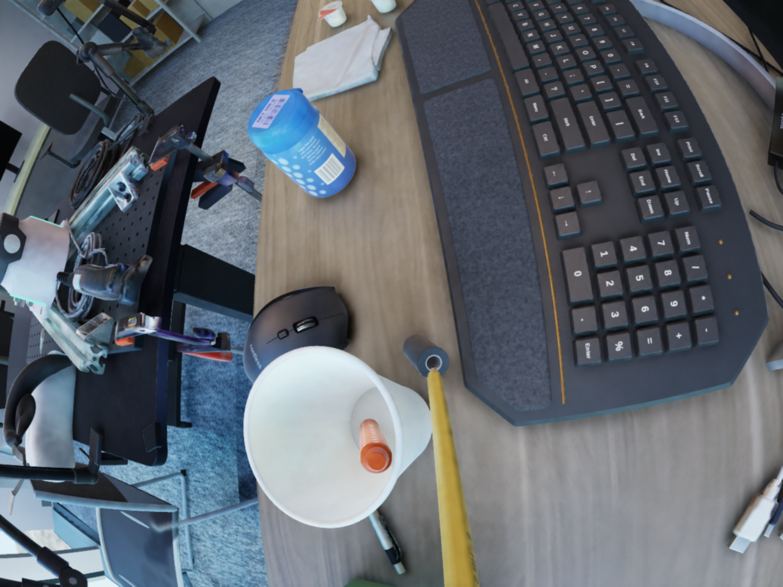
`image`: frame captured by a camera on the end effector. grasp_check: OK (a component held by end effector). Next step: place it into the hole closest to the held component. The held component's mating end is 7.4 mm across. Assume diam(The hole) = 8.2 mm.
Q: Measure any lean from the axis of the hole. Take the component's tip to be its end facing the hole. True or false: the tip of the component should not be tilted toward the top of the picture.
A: True
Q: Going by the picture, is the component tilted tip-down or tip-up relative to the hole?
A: tip-up
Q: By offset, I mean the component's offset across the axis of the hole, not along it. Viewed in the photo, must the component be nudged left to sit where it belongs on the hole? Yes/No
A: No
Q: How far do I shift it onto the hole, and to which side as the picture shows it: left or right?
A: 3 mm to the right
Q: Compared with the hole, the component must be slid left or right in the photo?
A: Right
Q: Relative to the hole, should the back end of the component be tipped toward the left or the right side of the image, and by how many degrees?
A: Toward the right side, 10.7 degrees
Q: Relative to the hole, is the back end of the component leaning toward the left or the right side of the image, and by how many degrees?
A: Toward the left side, 10.7 degrees
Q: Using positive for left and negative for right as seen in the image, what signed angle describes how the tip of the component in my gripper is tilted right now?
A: -10.7°
